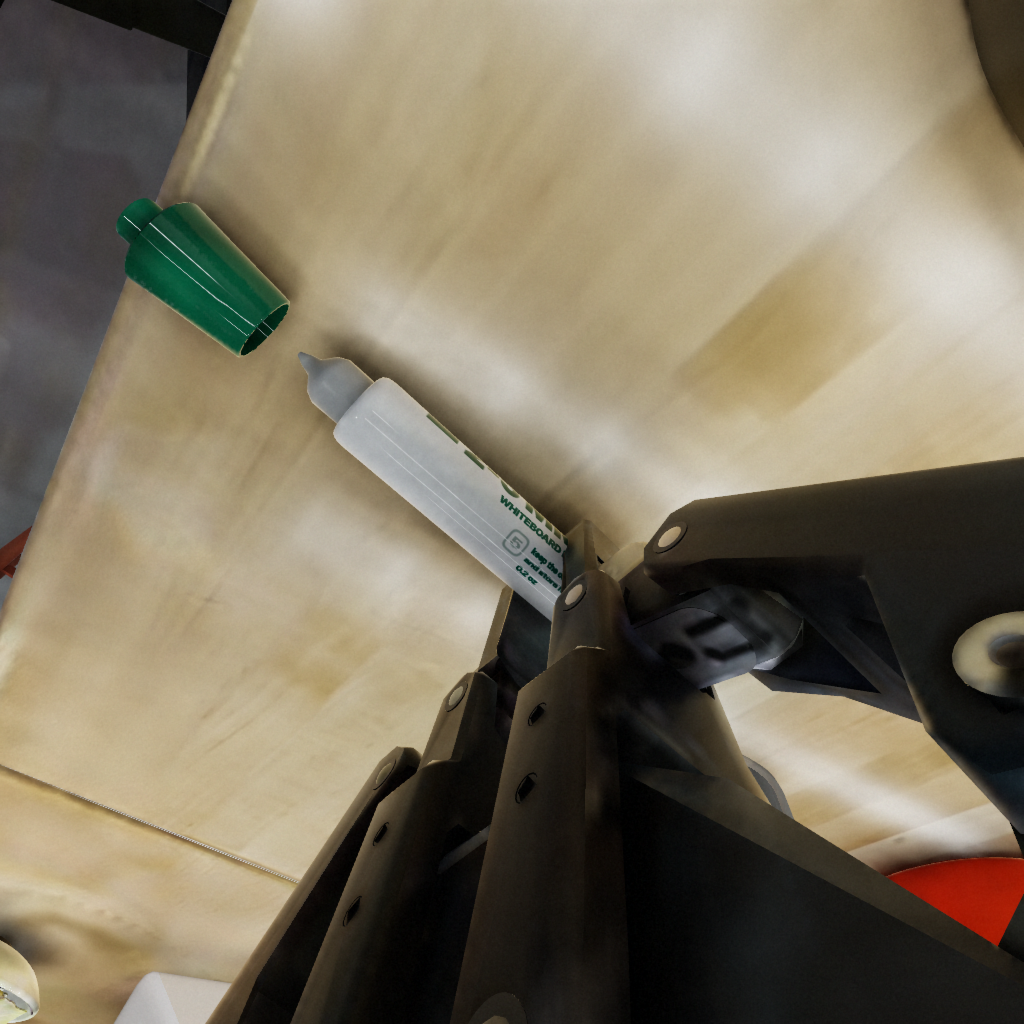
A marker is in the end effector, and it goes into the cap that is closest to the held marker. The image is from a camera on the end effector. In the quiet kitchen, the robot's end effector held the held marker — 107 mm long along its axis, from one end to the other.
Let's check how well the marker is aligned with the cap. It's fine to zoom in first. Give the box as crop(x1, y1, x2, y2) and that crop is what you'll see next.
crop(180, 240, 460, 520)
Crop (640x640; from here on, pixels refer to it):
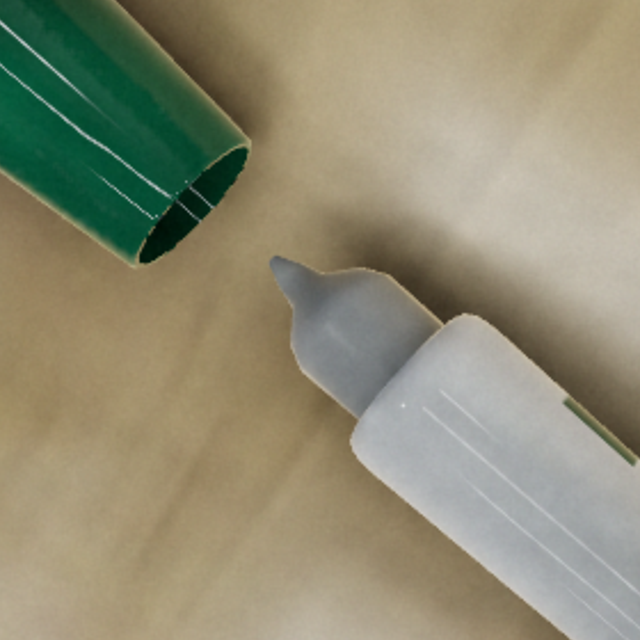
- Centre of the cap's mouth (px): x=194, y=205
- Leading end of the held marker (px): x=272, y=259
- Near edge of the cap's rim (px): x=180, y=194
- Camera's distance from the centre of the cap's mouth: 11.8 cm
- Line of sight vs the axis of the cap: 79.7°
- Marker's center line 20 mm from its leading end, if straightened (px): x=448, y=413
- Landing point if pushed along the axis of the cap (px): x=201, y=197
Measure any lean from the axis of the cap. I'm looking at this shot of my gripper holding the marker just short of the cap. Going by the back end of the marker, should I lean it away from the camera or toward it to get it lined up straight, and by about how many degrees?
Away from the camera, 6.4°
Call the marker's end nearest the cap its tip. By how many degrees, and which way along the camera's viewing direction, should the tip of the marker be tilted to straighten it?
6.4° toward the camera
